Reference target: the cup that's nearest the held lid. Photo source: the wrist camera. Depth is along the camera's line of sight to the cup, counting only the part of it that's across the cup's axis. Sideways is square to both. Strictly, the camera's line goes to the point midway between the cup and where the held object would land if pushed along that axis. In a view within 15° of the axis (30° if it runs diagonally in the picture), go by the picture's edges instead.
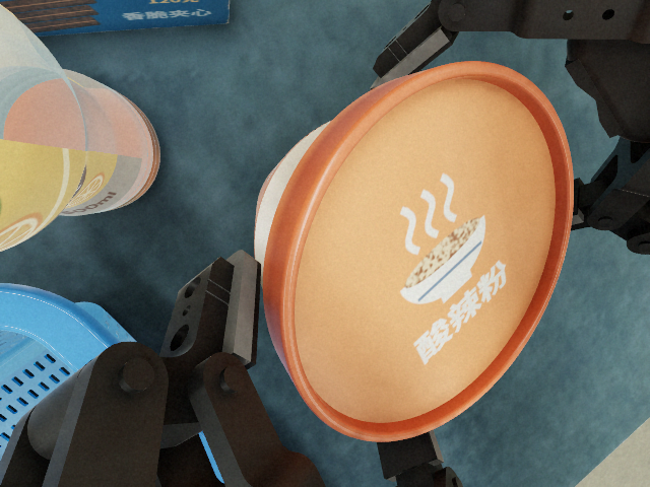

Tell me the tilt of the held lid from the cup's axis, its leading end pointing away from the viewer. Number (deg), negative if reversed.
-14
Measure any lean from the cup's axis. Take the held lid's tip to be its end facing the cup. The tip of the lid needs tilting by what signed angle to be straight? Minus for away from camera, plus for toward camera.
-14°
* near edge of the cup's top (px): (265, 189)
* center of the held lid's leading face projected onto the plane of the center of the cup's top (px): (383, 241)
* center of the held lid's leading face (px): (423, 258)
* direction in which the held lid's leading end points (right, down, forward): [-0.49, -0.27, 0.83]
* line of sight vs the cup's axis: 28°
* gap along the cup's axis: 32 mm
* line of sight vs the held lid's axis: 49°
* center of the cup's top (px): (383, 242)
